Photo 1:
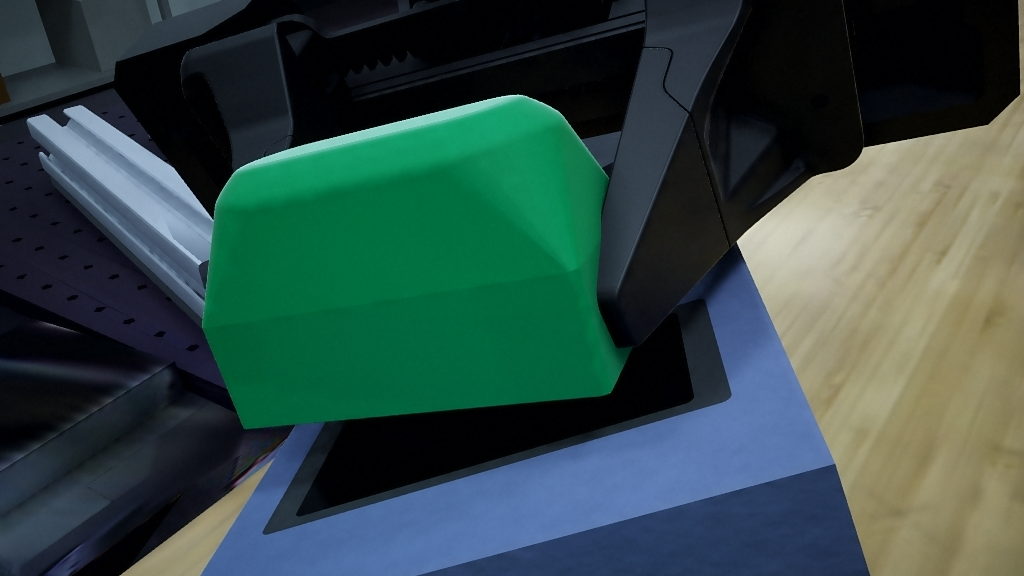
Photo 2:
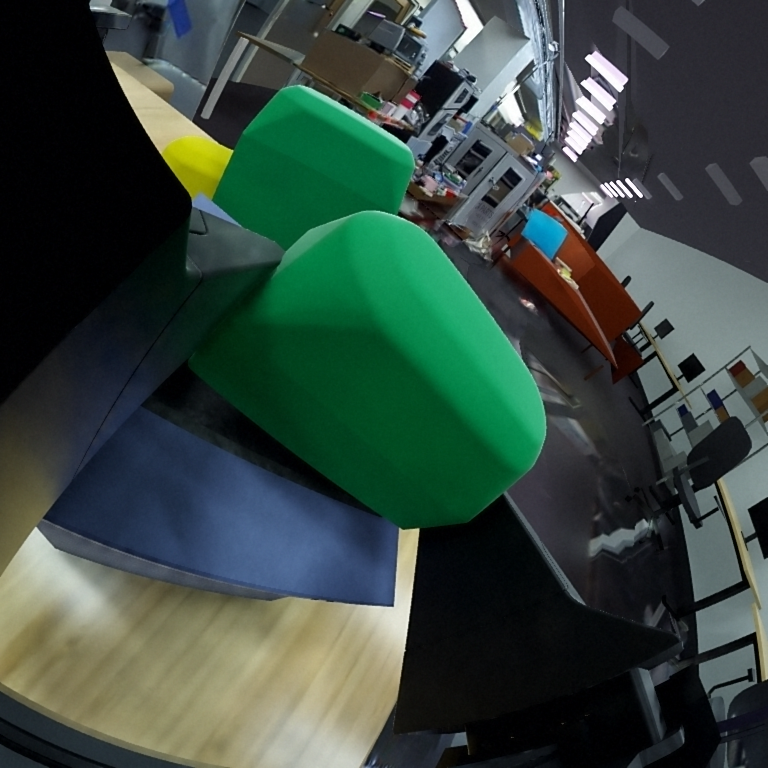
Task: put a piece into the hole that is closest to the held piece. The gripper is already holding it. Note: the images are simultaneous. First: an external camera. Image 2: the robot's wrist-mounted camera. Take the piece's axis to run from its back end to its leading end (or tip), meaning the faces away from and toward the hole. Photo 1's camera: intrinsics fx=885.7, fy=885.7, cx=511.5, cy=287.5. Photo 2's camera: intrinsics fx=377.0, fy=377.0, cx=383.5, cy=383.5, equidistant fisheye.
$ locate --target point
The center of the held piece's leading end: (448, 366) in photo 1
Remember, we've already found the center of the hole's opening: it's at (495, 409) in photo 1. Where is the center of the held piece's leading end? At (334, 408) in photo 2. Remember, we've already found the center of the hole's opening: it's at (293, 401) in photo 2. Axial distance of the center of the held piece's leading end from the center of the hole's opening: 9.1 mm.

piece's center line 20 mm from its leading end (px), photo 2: (399, 379)
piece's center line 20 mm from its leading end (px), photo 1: (412, 255)
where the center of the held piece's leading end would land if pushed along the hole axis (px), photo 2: (307, 417)
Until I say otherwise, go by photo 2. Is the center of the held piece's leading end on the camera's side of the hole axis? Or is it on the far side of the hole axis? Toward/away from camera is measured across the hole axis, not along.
far side
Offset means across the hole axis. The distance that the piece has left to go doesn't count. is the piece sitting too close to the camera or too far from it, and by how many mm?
too far from the camera, 2.5 mm
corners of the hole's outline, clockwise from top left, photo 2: (208, 275), (381, 404), (372, 505), (148, 395)
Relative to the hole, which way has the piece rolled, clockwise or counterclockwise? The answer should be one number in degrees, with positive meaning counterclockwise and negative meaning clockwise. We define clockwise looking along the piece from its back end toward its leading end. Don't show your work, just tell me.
-13
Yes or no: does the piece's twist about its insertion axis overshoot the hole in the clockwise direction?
Yes
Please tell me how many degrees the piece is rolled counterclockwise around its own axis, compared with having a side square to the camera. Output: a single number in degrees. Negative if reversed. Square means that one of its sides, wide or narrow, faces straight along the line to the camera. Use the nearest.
+34
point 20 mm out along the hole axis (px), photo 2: (356, 376)
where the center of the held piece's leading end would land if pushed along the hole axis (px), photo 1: (469, 412)
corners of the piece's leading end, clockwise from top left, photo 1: (240, 430), (335, 346), (653, 304), (610, 396)
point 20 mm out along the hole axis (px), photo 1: (448, 304)
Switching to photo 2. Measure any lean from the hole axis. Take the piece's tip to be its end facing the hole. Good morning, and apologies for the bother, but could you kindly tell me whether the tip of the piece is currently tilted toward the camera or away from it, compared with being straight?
Away
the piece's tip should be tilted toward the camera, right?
yes
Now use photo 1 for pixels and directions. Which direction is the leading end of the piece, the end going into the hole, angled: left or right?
left
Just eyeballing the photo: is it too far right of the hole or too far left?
It's too far left.
